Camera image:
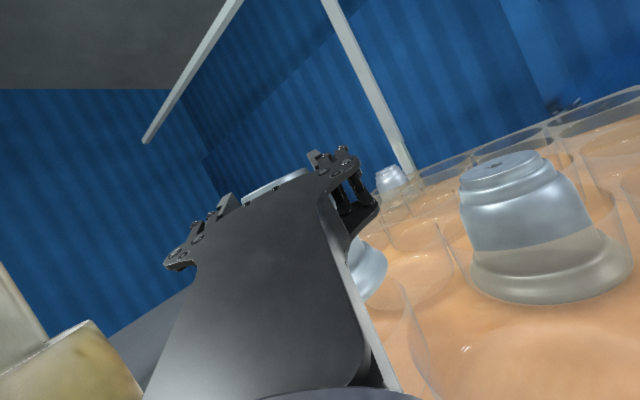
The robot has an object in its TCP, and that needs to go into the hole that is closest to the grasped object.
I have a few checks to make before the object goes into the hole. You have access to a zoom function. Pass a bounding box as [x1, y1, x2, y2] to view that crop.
[160, 60, 500, 400]
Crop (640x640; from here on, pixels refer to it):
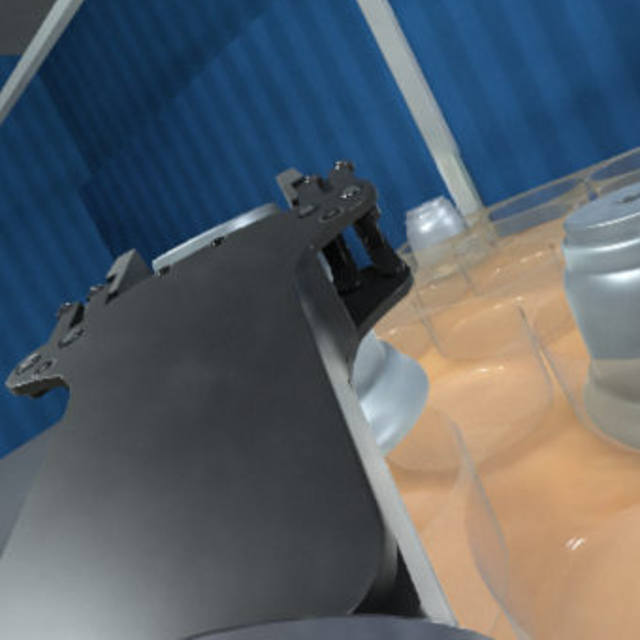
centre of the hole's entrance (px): [327, 481]
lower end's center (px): [315, 427]
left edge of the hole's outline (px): [200, 558]
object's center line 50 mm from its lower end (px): [254, 310]
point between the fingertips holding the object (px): [216, 232]
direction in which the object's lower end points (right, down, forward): [0.45, 0.89, 0.09]
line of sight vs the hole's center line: 62.4°
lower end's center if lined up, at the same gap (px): [307, 441]
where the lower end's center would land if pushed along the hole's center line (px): [335, 465]
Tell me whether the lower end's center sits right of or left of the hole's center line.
right
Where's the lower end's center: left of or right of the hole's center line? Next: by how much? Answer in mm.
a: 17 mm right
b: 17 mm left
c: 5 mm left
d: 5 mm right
d
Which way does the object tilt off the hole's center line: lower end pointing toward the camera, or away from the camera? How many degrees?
away, 0.4°
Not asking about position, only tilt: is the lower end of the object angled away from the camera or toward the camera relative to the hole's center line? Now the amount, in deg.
away, 0.4°
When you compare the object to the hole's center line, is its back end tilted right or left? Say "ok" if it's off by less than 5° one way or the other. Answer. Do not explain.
ok
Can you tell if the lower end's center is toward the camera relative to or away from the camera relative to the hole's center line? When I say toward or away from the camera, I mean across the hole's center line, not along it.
away
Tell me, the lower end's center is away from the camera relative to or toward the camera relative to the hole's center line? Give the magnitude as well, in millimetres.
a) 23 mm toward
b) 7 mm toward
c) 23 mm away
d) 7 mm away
d
